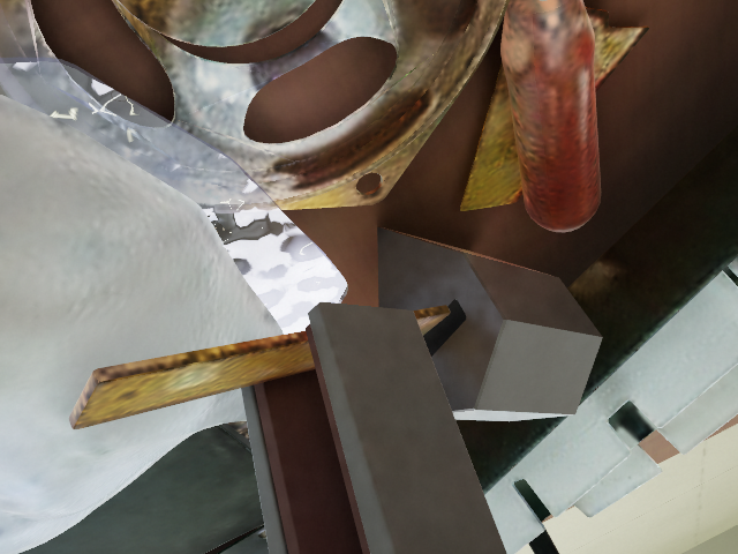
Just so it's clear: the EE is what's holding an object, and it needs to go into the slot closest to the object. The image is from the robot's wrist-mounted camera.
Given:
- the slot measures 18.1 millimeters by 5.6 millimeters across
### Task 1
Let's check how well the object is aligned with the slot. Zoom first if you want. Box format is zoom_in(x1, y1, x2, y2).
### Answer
zoom_in(210, 210, 540, 540)
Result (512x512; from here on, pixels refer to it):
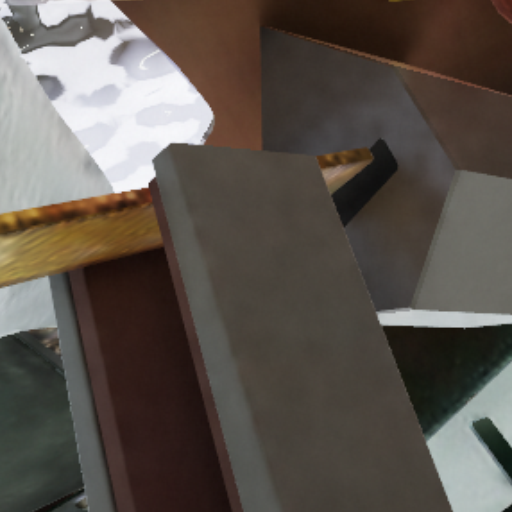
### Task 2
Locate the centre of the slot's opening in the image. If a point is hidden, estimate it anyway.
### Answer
[350, 195]
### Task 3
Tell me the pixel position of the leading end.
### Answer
[341, 178]
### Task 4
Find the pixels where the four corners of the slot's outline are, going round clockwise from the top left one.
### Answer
[381, 135], [400, 167], [320, 253], [304, 221]
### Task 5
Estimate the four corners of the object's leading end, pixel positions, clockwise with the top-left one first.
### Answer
[306, 197], [371, 144], [379, 157], [312, 210]
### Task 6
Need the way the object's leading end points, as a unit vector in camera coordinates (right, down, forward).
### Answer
[0.68, -0.09, 0.72]
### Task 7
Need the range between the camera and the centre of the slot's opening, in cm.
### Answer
13.9 cm
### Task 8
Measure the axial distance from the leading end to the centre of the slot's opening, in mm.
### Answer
1.6 mm
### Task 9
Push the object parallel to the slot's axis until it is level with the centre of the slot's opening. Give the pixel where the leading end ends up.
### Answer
[349, 179]
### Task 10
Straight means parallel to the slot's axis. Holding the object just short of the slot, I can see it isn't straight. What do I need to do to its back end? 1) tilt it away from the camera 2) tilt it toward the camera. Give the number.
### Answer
1
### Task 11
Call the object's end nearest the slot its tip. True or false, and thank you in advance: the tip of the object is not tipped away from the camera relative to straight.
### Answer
False
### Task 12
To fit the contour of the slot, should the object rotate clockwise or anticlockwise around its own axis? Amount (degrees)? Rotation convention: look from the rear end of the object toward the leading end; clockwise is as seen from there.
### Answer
Anticlockwise, 10°
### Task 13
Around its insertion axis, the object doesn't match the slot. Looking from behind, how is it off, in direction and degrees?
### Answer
Clockwise by 10°
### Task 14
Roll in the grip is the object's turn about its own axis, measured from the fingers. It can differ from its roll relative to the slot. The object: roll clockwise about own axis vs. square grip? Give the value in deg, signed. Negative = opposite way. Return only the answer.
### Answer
-2
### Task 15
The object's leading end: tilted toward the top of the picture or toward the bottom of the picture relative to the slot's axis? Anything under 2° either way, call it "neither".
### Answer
Up
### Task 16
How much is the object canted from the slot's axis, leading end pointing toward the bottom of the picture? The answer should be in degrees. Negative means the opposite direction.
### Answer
-14
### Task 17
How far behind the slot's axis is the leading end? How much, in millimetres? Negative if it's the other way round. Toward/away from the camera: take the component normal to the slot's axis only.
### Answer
0.5
